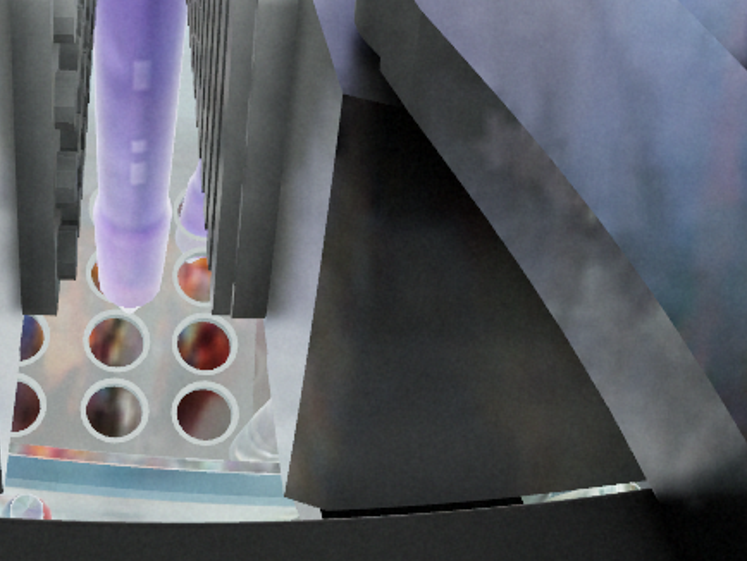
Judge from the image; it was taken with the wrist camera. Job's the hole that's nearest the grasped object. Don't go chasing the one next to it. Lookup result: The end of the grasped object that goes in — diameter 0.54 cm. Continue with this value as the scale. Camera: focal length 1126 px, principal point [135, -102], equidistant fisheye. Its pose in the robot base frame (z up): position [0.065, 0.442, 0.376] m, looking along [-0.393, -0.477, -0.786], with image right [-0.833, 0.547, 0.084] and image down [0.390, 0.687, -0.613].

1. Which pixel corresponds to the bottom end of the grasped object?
[129, 310]
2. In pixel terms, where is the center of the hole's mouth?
[116, 340]
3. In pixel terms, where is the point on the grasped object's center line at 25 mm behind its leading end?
[130, 259]
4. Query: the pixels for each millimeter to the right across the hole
4.9
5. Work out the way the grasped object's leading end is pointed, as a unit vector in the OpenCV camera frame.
[-0.02, 0.65, 0.76]
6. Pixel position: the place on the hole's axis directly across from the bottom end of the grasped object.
[129, 293]
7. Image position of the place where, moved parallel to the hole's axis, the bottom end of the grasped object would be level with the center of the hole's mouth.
[116, 355]
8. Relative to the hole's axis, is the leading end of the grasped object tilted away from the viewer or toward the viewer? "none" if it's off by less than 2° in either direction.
none
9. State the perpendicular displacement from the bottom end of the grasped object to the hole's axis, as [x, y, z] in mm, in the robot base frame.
[-1.8, -2.7, 0.0]
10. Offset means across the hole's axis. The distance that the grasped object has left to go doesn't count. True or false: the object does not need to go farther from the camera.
False
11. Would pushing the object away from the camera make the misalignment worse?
No
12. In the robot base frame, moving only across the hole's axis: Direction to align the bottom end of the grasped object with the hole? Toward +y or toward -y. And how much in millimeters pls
3 mm -y
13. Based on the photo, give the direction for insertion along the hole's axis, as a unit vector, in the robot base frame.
[0.00, 0.00, -1.00]
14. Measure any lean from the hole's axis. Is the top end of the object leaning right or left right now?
Left
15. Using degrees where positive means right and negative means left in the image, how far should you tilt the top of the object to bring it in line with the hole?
4.3°
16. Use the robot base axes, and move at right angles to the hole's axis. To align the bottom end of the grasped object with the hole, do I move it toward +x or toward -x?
-x
